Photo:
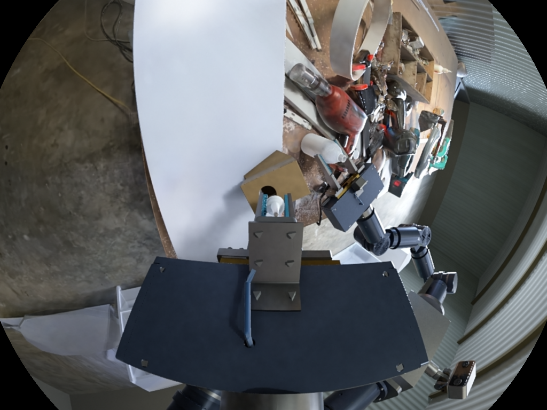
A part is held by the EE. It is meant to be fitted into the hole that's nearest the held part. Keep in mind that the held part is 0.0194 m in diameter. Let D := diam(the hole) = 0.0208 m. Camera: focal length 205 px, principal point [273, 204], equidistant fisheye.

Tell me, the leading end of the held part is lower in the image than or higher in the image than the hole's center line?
lower
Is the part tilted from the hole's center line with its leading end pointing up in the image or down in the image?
down
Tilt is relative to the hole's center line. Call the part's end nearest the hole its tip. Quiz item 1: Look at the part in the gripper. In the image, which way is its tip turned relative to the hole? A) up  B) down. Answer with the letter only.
B
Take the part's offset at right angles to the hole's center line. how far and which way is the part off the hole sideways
9 mm right
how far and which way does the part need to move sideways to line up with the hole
9 mm left
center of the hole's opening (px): [267, 194]
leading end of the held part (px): [275, 204]
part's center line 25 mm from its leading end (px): [275, 207]
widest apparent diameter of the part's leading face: 19 px
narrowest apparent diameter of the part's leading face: 18 px
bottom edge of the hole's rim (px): [267, 202]
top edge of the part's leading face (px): [275, 195]
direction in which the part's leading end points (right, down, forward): [0.00, -0.10, 1.00]
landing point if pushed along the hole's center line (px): [275, 196]
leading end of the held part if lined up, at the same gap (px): [266, 202]
